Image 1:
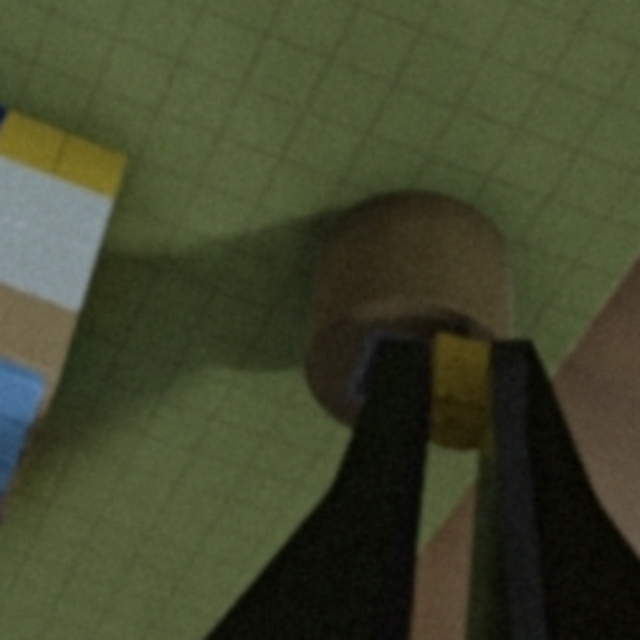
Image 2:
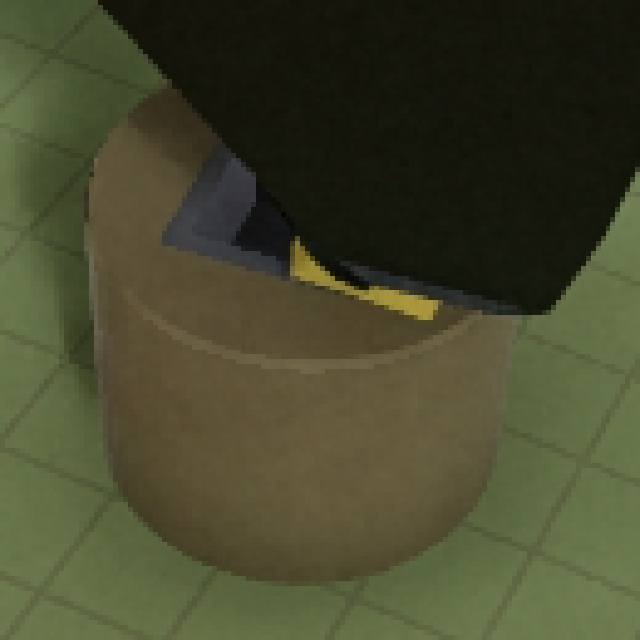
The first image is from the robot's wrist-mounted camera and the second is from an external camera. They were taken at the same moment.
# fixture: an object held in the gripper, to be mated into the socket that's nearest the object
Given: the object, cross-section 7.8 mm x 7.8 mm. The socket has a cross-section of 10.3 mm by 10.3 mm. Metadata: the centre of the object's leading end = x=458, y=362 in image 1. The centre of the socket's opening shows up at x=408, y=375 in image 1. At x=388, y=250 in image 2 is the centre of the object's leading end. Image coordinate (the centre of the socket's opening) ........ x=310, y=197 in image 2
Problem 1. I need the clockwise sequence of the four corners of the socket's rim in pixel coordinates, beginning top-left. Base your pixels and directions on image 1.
x=377, y=336, x=463, y=355, x=438, y=412, x=355, y=394

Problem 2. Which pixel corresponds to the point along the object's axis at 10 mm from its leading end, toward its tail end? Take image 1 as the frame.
x=457, y=425

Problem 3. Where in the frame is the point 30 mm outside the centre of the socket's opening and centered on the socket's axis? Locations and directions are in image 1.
x=398, y=576

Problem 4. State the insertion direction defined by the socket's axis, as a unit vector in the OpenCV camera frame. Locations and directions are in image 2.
[-0.12, 0.64, 0.76]

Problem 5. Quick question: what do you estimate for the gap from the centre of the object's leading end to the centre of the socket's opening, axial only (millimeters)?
2

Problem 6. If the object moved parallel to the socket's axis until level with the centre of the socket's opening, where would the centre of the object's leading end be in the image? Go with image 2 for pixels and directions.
x=386, y=278

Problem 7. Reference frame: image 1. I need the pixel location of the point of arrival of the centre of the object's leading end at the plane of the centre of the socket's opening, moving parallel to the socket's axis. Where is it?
x=459, y=349

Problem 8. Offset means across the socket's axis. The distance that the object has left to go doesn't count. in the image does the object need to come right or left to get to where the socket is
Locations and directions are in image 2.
left

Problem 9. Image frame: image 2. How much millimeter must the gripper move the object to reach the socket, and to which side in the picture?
4 mm to the left

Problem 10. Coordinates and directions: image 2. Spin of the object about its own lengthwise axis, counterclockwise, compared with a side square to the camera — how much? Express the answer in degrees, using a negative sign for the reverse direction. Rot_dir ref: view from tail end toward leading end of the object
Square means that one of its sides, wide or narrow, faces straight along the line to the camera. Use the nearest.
-18

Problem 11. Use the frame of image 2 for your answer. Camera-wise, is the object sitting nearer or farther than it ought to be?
nearer

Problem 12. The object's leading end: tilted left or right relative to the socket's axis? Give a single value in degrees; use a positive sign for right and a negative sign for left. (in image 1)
1
